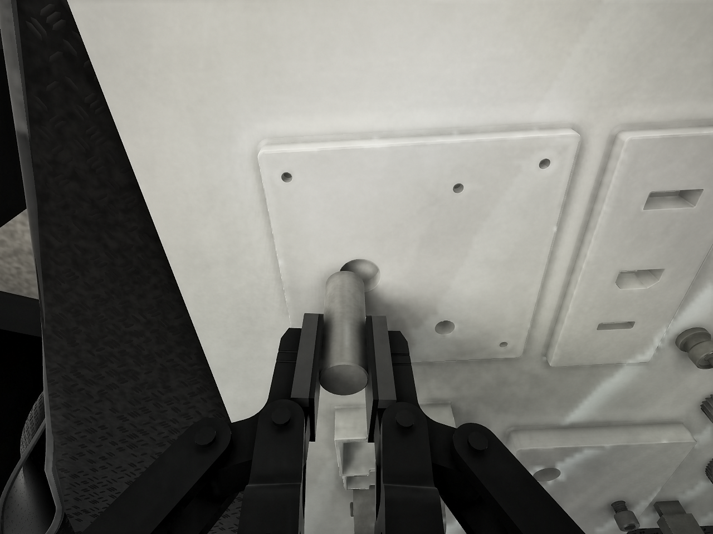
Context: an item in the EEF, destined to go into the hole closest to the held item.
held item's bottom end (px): (344, 285)
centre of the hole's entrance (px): (359, 276)
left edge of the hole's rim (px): (338, 276)
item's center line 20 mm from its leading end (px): (344, 317)
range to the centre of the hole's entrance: 17.0 cm
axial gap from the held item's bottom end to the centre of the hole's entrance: 0.9 mm
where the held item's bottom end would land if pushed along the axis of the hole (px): (344, 284)
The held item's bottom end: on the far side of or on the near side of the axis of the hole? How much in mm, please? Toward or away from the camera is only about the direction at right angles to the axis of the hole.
4.0 mm to the far side
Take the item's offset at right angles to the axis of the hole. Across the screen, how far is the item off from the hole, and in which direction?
6.3 mm to the left
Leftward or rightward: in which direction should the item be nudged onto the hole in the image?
Rightward
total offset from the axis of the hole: 7.5 mm
